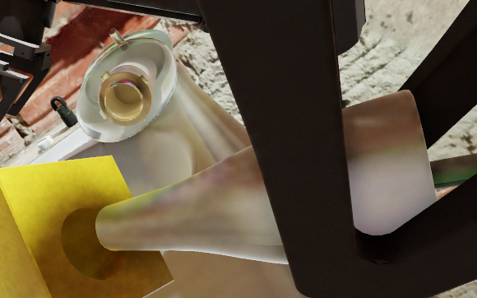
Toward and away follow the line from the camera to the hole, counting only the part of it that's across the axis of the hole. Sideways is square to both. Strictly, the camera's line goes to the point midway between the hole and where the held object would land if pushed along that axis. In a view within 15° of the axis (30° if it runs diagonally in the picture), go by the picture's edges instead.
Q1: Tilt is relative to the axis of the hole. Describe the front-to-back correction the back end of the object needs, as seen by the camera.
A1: Leaning toward the camera
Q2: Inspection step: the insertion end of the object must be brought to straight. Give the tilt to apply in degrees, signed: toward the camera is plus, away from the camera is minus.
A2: -3°
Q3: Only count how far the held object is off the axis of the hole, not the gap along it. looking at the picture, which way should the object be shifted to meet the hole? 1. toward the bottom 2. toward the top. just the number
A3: 1
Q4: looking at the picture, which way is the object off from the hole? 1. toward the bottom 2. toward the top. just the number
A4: 2
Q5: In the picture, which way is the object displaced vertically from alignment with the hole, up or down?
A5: Up
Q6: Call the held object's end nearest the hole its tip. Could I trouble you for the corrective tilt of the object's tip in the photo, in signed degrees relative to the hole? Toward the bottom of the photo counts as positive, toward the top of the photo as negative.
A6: +19°
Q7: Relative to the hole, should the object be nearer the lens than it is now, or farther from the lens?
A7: Nearer
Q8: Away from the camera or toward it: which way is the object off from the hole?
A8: away
